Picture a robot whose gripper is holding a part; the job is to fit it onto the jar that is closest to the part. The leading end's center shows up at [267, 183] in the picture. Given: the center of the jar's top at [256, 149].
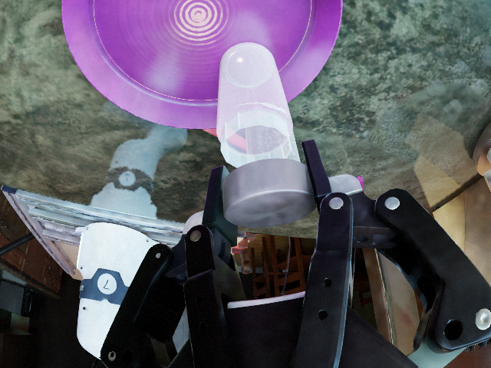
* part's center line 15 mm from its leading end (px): [271, 212]
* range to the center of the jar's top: 12.9 cm
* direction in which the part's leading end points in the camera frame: [-0.10, -0.88, 0.47]
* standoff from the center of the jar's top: 20 mm
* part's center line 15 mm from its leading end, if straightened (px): [270, 211]
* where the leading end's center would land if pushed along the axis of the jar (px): [263, 151]

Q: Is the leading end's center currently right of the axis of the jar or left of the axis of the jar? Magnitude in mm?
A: right, 3 mm

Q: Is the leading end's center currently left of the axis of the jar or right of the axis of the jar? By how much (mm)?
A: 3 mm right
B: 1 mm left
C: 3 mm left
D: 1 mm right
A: A

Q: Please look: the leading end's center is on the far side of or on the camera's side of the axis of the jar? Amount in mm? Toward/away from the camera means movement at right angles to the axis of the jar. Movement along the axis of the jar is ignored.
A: far side, 2 mm

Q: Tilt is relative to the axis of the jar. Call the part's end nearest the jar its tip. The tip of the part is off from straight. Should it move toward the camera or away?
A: away

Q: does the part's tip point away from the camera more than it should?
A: no
